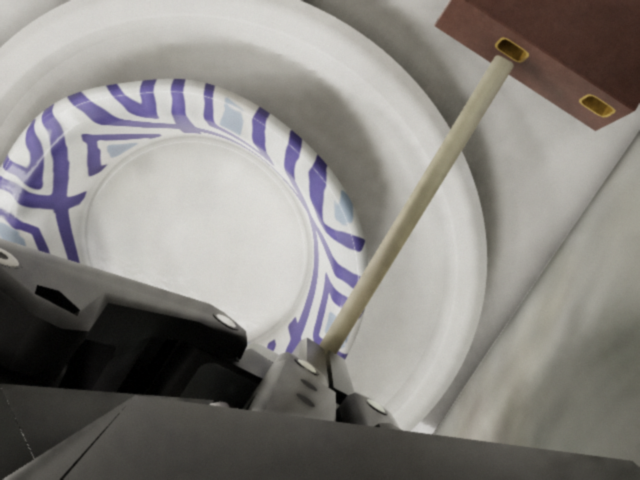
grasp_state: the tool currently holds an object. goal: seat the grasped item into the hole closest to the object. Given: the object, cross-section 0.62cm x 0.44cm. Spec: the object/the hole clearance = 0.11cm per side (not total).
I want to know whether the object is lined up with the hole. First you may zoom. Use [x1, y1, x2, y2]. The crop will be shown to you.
[450, 20, 560, 130]
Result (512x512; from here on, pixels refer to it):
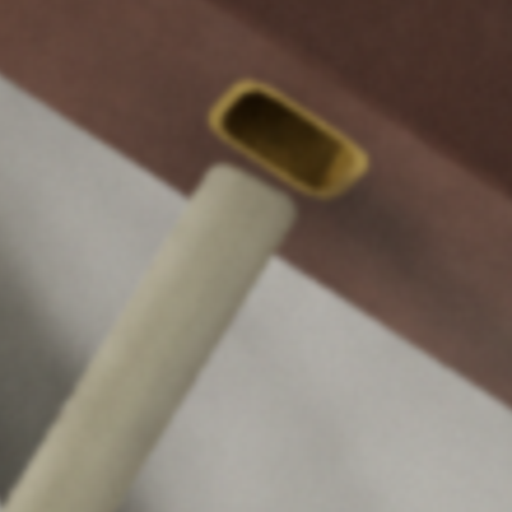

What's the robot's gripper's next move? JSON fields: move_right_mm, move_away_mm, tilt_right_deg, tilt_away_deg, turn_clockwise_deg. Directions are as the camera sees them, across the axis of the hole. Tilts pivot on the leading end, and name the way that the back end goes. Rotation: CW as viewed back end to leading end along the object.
{"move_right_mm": 0.1, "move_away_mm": 0.2, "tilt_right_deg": 0, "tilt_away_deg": 0, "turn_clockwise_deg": 8}
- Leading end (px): (252,194)
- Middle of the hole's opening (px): (287,140)
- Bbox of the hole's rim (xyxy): [220, 90, 355, 189]
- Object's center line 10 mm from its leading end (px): (174,321)
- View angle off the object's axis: 60°
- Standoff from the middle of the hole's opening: 4.5 mm
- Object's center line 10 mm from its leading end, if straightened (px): (175,321)
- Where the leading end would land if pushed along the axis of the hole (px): (286,137)
